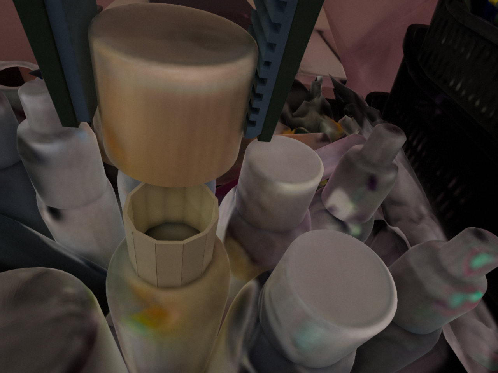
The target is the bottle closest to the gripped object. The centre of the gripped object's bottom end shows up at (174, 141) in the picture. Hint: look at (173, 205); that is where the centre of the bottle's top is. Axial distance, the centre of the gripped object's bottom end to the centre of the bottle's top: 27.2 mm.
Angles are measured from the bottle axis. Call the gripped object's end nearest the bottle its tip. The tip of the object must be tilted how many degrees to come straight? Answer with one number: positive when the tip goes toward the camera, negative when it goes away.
+2.3°
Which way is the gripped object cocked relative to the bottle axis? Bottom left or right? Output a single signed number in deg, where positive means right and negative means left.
0.0
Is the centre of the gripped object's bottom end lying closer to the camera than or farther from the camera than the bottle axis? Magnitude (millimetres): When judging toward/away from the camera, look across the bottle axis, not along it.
2.1 mm farther
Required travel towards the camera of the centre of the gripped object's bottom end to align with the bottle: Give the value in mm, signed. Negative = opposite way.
2.1
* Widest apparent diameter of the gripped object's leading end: 135 px
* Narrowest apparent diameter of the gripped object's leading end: 83 px
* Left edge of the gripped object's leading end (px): (104, 137)
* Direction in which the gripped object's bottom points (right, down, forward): [-0.19, 0.68, 0.71]
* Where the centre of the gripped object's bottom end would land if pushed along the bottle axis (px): (173, 201)
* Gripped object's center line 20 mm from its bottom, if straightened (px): (175, 79)
